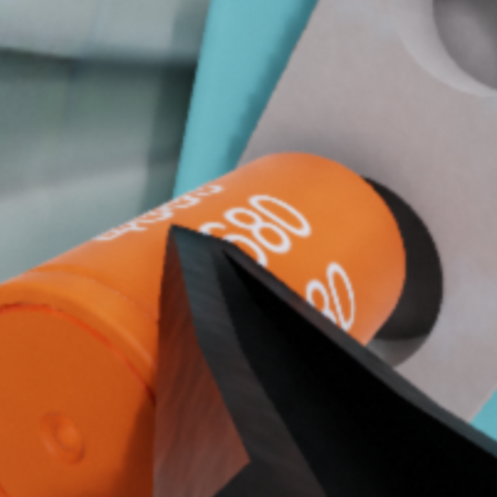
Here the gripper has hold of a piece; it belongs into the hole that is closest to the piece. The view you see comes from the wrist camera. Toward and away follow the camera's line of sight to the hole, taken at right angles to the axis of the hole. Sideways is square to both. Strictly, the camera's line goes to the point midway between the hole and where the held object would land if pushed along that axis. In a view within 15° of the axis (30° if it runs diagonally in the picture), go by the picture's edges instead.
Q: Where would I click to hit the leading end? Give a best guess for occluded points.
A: (300, 251)

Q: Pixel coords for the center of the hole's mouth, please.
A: (331, 276)

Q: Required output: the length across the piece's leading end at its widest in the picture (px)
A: 209 px

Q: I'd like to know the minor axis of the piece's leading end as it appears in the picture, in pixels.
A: 181 px

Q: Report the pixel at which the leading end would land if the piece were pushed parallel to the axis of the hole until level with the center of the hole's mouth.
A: (306, 249)

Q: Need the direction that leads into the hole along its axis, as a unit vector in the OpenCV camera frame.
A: [0.62, -0.15, 0.77]

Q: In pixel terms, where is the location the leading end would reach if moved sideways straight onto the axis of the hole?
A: (325, 279)

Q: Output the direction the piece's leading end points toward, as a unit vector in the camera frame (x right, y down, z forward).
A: [0.60, -0.29, 0.75]

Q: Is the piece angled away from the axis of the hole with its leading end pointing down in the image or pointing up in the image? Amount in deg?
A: up, 8°

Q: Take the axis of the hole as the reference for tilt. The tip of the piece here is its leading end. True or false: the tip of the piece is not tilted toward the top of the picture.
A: False

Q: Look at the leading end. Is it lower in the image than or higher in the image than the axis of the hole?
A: higher

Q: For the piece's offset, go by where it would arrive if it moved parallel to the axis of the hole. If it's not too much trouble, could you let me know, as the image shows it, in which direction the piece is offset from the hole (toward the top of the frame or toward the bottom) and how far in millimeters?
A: Toward the top of the frame, 7.7 mm

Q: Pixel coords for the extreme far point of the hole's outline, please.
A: (249, 312)

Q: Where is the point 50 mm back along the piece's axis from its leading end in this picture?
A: (185, 341)

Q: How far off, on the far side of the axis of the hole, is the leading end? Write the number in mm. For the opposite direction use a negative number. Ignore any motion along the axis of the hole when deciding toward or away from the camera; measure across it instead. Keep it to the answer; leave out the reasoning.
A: 2.4

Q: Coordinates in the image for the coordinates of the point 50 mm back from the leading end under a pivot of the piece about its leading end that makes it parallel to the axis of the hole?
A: (177, 302)
